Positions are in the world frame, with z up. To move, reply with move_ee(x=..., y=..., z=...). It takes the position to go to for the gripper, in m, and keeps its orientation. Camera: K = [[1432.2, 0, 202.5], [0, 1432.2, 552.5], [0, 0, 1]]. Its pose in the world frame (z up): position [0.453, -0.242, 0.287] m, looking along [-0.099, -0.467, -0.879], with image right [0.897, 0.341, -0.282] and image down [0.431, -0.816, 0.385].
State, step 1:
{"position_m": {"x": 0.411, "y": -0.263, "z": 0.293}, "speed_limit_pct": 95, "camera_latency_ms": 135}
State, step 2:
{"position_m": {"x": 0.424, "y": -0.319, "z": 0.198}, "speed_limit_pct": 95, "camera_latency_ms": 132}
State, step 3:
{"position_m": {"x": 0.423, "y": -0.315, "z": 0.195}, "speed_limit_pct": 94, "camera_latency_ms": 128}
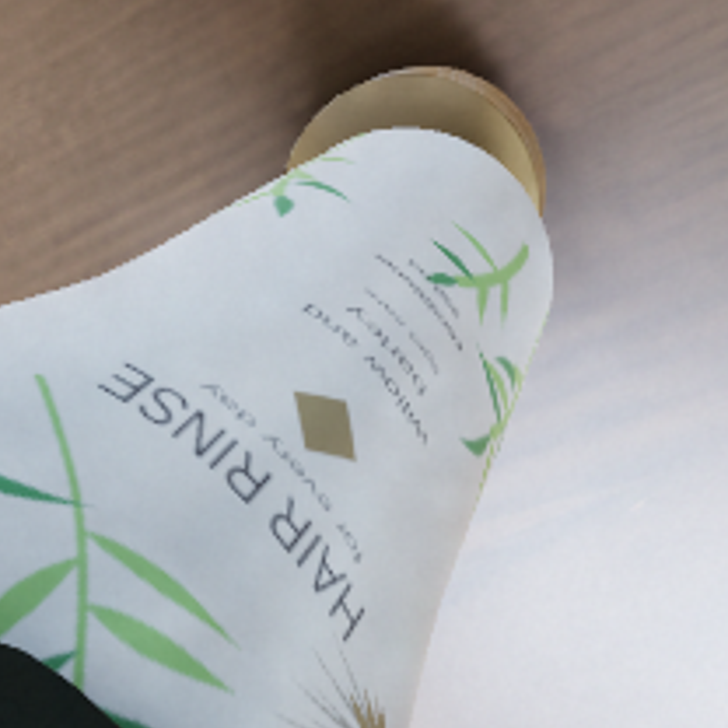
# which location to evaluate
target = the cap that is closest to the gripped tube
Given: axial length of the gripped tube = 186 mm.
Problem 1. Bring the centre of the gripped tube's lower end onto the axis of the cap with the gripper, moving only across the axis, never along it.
move_ee(x=0.417, y=-0.311, z=0.195)
